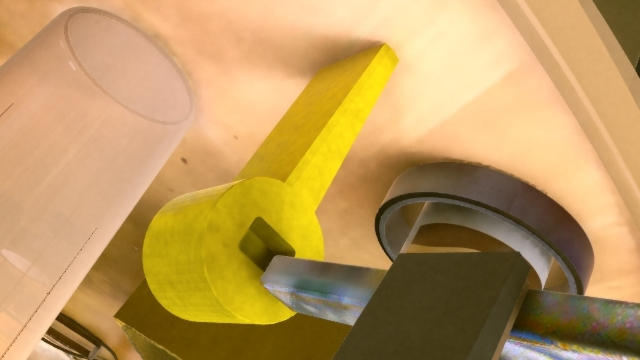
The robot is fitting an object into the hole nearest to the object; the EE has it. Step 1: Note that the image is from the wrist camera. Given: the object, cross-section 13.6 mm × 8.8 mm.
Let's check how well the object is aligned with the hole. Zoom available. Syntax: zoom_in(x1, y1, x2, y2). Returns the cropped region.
zoom_in(180, 150, 390, 360)
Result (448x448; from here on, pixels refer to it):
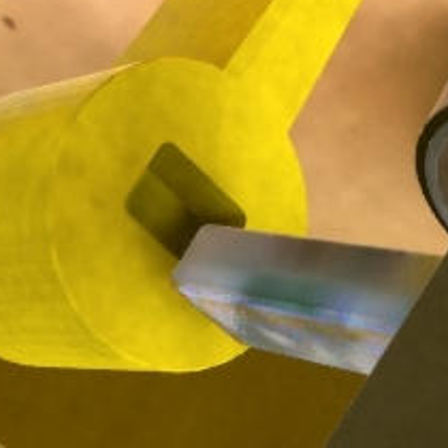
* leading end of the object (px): (220, 283)
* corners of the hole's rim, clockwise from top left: (166, 136), (250, 217), (208, 287), (120, 206)
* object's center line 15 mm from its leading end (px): (298, 298)
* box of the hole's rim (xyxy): [120, 136, 250, 287]
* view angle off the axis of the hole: 34 degrees
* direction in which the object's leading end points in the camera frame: [-0.60, 0.01, 0.80]
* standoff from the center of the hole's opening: 5 mm
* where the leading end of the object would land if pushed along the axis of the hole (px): (194, 284)
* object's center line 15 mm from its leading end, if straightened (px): (301, 280)
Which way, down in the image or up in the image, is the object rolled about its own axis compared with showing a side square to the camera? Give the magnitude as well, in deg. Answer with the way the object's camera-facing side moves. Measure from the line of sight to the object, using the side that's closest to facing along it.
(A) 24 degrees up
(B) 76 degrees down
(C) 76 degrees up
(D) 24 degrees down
A
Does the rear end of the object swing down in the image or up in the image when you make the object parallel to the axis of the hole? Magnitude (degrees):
7 degrees up
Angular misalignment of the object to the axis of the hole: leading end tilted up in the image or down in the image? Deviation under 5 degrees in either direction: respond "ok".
up
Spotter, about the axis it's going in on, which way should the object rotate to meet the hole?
Clockwise
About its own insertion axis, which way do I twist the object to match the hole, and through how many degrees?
Clockwise, through 4 degrees.
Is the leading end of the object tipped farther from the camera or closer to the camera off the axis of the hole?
farther
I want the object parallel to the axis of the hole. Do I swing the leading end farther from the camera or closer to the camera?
closer
